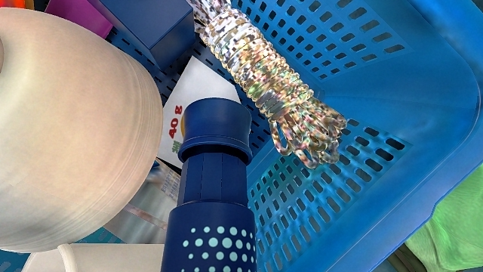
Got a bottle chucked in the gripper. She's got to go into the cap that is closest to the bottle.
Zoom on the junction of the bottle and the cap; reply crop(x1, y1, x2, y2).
crop(110, 72, 310, 272)
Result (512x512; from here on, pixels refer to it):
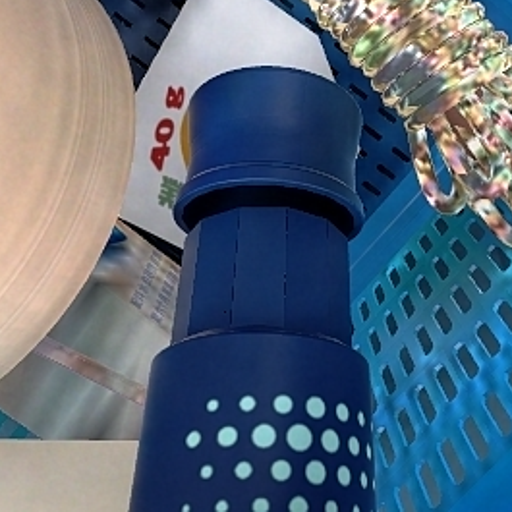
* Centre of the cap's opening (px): (269, 223)
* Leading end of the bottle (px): (268, 248)
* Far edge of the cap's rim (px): (267, 253)
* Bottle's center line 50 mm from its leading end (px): (257, 461)
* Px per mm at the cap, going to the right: 4.0
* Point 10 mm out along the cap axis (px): (266, 260)
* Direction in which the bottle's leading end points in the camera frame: [-0.02, -0.81, 0.58]
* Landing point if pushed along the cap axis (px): (269, 231)
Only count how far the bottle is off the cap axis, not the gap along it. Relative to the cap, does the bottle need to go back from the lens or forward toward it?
Forward toward the lens, 5.2 mm.
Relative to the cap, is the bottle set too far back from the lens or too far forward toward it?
Too far back from the lens, 5.2 mm.
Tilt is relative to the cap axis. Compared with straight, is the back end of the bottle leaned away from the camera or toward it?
Toward the camera
